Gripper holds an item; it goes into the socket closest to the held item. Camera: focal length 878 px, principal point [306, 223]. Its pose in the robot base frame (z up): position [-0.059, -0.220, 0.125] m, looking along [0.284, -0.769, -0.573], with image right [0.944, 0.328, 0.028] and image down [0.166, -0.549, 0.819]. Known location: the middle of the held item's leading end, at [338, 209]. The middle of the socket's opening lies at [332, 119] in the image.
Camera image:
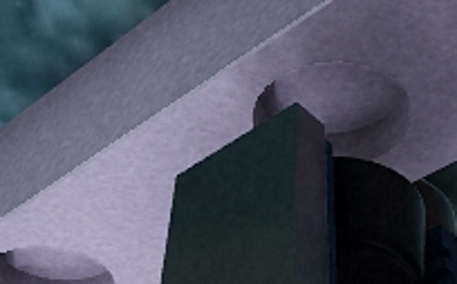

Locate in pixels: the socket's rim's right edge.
[412, 113]
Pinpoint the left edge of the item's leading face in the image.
[253, 208]
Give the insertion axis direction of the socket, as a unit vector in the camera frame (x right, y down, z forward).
[-0.03, -0.82, 0.57]
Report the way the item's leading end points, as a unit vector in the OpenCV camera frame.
[0.06, -0.82, 0.58]
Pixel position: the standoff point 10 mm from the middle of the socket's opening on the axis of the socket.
[335, 166]
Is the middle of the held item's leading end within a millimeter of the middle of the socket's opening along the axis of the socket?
no
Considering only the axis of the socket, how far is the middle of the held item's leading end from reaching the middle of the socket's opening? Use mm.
20.1 mm
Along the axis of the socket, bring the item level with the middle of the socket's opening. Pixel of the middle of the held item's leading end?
[332, 110]
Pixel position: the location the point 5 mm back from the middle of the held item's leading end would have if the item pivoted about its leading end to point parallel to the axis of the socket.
[339, 236]
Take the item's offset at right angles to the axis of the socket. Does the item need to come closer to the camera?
No.
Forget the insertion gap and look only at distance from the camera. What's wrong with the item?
Too close to the camera.
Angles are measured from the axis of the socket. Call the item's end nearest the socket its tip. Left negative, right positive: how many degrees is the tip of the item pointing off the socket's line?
5°
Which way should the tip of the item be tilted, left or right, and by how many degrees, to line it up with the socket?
Left, 5 degrees
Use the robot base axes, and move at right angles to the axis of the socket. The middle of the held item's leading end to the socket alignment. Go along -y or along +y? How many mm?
1.9 mm -y
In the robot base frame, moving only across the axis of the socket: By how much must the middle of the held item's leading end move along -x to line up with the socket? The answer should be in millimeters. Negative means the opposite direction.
-0.7
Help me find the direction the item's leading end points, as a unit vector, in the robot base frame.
[0.08, 0.02, -1.00]
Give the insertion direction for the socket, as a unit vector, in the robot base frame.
[0.00, 0.00, -1.00]
